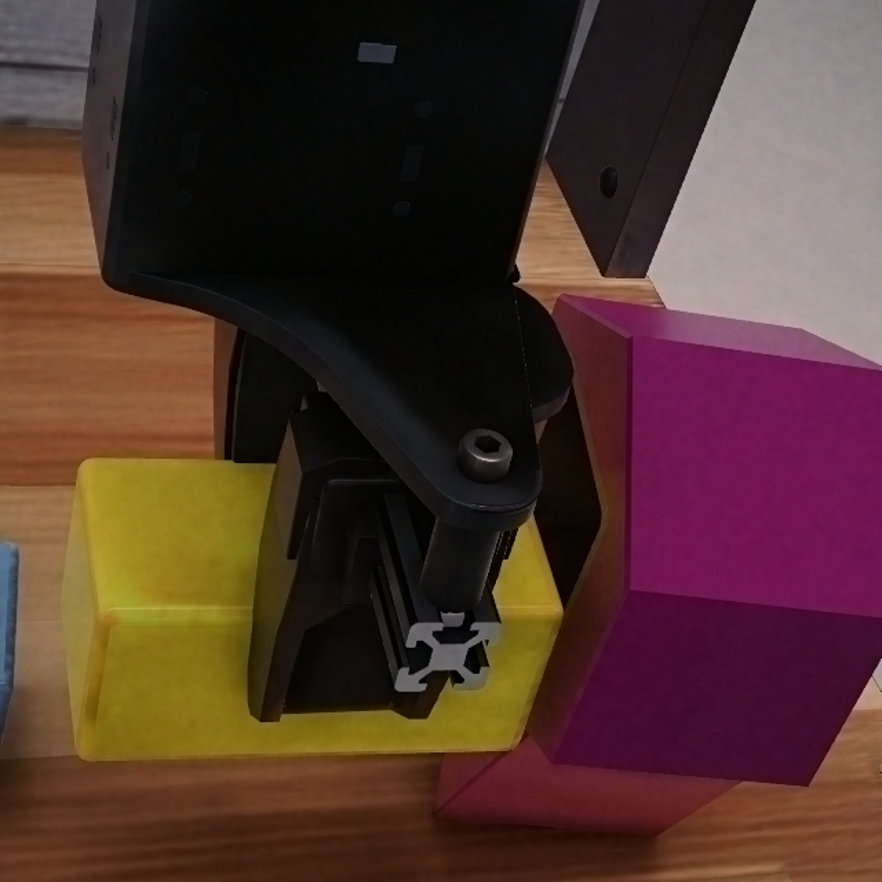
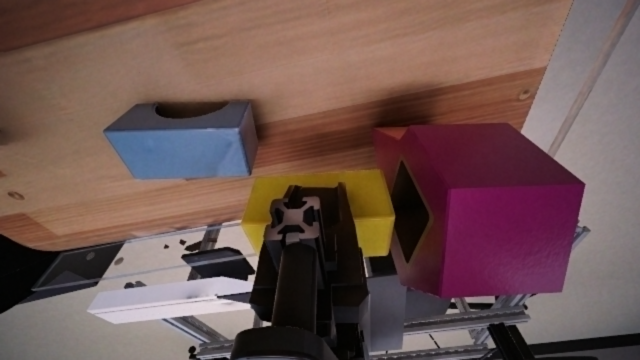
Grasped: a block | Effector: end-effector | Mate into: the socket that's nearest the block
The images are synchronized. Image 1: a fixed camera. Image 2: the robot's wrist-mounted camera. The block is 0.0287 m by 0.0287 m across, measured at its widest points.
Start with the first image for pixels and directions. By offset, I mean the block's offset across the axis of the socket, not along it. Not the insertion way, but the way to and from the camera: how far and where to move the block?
1.4 mm farther from the camera
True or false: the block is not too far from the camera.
True
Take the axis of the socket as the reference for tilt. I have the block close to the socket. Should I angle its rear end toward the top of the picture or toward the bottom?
Top
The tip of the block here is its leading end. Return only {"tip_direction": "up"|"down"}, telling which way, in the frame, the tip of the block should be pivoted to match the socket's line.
{"tip_direction": "down"}
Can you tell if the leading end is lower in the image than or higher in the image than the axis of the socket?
lower
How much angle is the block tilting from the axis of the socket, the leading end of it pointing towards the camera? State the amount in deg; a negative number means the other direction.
-2
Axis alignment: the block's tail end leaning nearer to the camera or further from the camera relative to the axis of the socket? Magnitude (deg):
2° nearer
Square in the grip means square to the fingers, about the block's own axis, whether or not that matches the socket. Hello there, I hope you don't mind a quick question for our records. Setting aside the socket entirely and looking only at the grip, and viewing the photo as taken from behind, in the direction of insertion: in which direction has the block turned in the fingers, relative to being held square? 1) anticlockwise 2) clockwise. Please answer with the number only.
2
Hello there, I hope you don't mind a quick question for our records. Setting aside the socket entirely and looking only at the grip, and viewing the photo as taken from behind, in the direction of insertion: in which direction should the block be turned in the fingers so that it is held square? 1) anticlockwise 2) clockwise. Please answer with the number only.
1
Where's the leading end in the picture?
[520, 606]
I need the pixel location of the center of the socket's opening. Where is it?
[552, 520]
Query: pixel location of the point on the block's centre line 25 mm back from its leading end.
[342, 607]
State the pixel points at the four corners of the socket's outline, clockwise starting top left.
[568, 366], [603, 519], [536, 675], [507, 520]
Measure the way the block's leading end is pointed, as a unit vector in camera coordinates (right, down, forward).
[0.96, 0.01, 0.28]
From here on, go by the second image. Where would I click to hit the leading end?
[386, 211]
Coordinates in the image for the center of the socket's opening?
[404, 211]
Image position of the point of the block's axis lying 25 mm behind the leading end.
[331, 214]
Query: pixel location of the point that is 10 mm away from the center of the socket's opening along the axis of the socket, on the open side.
[379, 212]
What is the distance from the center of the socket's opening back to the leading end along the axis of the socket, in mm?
3.7
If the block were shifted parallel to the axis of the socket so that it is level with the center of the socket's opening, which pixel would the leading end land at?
[394, 211]
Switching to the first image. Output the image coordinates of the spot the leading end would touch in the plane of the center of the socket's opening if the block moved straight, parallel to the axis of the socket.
[545, 609]
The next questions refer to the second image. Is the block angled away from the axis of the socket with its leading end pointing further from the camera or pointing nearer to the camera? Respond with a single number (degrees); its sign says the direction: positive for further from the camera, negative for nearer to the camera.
-6
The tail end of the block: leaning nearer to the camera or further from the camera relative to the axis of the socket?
further
